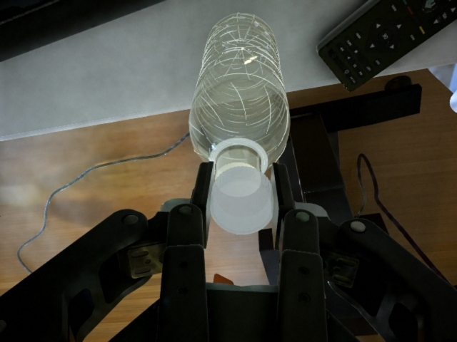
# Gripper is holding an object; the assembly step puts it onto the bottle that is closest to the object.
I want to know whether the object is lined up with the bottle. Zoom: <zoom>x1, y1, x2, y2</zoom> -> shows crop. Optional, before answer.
<zoom>200, 130, 310, 240</zoom>
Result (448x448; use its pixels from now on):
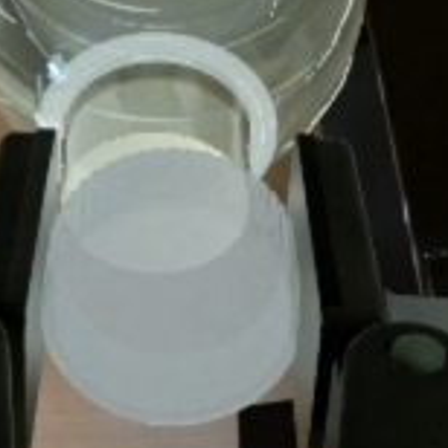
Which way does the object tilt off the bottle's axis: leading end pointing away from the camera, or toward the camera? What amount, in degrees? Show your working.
Leading end at (172, 260)
10 mm back along its center line: (172, 304)
If it were straight, that would be at (171, 323)
The difference has a component of 16.8 px toward the camera
At about 6.33 px/mm, that's 16.8 / 6.33 = 2.7 mm
Its back end leans asin(2.7 / 10) = 16° that way, so its leading end points away from the camera
Answer: away, 16°
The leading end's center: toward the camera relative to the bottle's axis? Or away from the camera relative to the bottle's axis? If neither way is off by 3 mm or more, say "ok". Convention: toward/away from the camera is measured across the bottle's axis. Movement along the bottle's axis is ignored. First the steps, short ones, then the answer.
Leading end at (172, 260), bottle at (155, 205)
Gap along the axis ≈ 14.4 mm
Pushed straight on, it lands at (173, 180)
Its miss has a component of 25.9 px toward the camera
Scale that way ≈ 6.02 px/mm
Offset = 25.9 / 6.02 = 4.3 mm
Answer: toward
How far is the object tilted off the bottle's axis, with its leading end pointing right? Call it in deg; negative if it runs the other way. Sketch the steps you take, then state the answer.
Leading end at (172, 260)
10 mm back along its center line: (172, 304)
If it were straight, that would be at (171, 323)
The difference has a component of 0.2 px right
At about 9.12 px/mm, that's 0.2 / 9.12 = 0.0 mm
Its back end leans asin(0.0 / 10) = 0° that way
Answer: 0
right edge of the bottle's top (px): (251, 207)
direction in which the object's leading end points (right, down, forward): [0.04, -0.42, 0.91]
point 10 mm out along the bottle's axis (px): (153, 260)
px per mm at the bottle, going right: 8.0
